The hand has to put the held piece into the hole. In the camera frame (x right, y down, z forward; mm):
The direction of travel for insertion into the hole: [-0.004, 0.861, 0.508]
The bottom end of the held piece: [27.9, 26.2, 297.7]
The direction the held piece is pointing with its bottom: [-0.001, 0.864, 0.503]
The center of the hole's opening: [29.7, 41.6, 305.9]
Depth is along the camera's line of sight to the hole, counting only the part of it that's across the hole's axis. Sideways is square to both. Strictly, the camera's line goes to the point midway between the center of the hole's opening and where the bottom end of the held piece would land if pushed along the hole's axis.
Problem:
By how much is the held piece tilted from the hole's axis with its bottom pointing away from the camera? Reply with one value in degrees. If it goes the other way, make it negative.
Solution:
-0.3
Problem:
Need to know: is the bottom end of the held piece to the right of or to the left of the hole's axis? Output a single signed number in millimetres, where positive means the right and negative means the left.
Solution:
-2.0
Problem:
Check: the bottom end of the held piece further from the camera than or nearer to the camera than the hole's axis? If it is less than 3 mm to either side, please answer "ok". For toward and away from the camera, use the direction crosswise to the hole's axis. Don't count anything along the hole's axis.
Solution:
ok
